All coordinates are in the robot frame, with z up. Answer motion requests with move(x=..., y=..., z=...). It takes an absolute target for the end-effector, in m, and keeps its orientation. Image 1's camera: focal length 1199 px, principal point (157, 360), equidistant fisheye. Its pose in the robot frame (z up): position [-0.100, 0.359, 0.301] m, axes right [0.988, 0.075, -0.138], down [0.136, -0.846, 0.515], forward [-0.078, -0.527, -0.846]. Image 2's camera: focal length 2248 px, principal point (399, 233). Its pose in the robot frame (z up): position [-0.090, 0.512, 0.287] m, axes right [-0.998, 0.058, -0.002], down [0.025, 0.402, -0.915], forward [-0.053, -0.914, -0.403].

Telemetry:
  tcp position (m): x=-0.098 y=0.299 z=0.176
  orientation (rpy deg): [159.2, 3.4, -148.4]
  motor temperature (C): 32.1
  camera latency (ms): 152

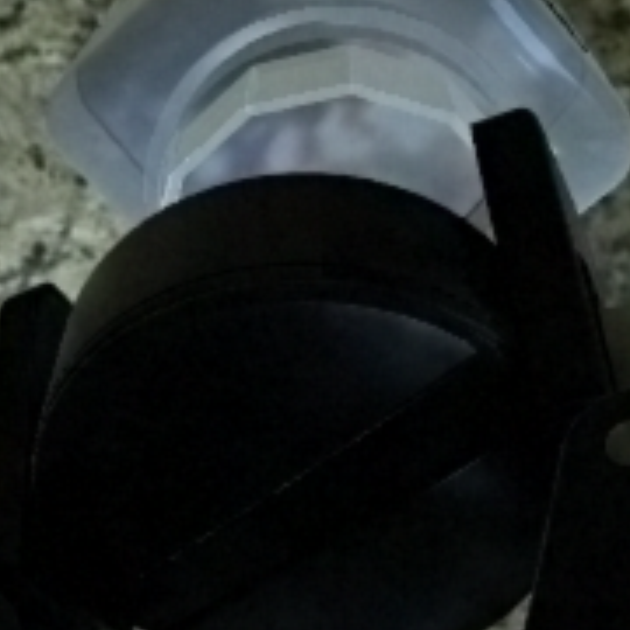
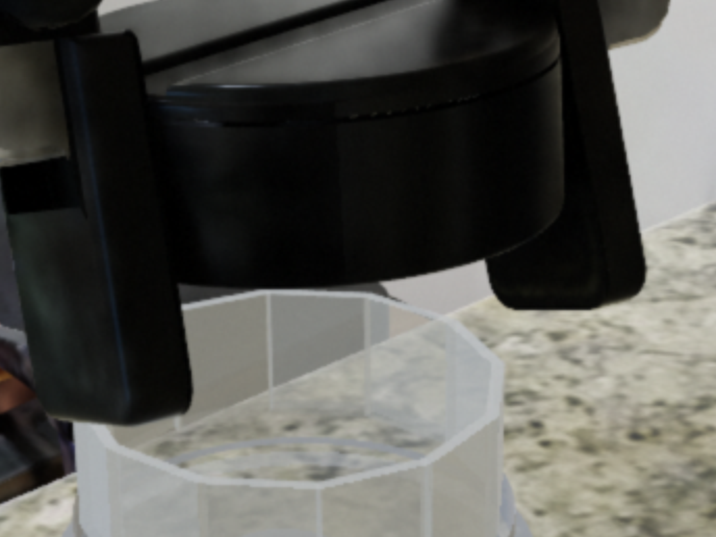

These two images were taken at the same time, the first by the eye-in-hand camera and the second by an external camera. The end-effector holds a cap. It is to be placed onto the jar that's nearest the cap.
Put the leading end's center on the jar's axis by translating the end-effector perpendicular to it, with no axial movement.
move(x=-0.095, y=0.304, z=0.176)
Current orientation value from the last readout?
[159.2, 3.4, -148.4]
